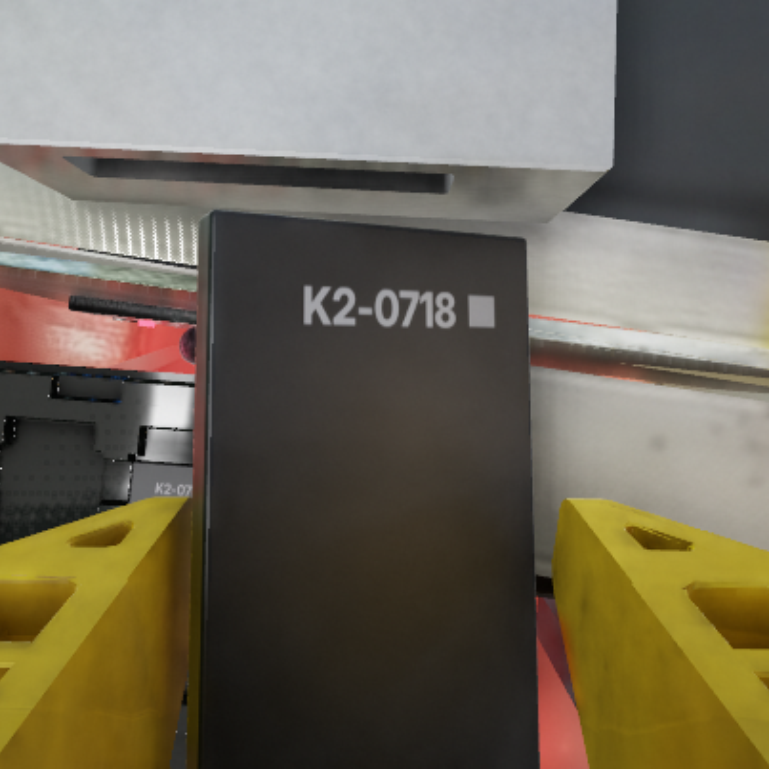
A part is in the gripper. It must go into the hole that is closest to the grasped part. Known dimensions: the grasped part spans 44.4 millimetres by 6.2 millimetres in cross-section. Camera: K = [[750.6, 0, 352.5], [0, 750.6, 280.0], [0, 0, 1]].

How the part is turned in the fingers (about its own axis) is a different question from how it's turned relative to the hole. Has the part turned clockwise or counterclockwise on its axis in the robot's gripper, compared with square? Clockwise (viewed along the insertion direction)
clockwise

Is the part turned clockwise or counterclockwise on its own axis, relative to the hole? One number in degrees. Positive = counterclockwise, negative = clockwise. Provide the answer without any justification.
-28.7

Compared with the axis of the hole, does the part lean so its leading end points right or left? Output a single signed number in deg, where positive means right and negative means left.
-3.4

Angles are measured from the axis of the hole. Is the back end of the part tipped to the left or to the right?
right
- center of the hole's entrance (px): (261, 175)
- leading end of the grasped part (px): (375, 227)
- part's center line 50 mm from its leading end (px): (376, 636)
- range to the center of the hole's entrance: 9.8 cm
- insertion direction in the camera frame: [0.06, -0.99, 0.11]
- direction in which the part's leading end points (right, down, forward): [0.00, -0.99, 0.11]
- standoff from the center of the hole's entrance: 6 mm
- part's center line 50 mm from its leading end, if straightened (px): (351, 636)
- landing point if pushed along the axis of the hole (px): (377, 182)
